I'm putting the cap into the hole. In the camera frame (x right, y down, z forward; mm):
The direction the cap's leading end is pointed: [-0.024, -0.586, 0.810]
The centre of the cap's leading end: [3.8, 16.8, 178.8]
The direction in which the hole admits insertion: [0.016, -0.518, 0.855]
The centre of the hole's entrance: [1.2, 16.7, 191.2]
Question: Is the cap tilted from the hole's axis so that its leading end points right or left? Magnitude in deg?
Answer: 2.3 degrees left

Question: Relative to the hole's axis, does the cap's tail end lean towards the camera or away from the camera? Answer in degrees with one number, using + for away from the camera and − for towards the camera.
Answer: 4.7

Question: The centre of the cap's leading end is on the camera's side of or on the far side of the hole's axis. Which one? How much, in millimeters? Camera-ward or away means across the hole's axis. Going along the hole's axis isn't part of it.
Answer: 6.2 mm to the camera's side

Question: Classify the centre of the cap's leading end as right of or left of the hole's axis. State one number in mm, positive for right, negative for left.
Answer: 2.8
